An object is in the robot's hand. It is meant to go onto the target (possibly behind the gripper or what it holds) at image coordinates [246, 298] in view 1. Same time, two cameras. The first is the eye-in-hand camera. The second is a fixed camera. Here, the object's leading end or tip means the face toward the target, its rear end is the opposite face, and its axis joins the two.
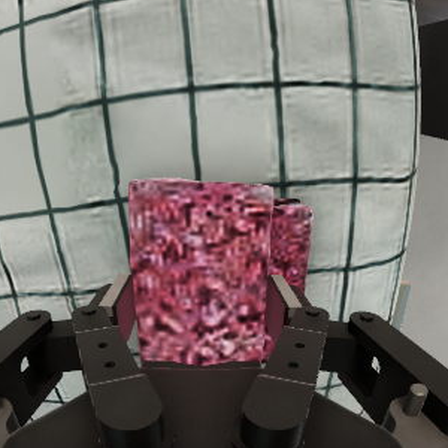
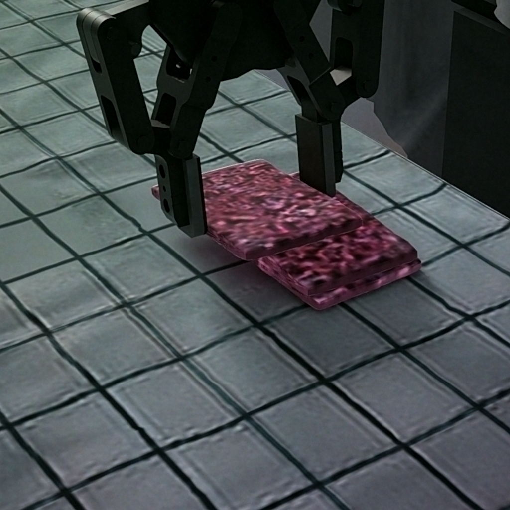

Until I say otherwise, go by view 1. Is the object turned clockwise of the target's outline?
Yes.
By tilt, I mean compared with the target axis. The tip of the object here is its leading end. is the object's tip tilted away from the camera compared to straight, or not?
yes
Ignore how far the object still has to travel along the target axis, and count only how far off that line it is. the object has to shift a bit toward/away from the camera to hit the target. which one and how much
away, 14 mm
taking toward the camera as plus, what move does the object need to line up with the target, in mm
-14 mm
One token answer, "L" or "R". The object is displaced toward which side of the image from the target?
L
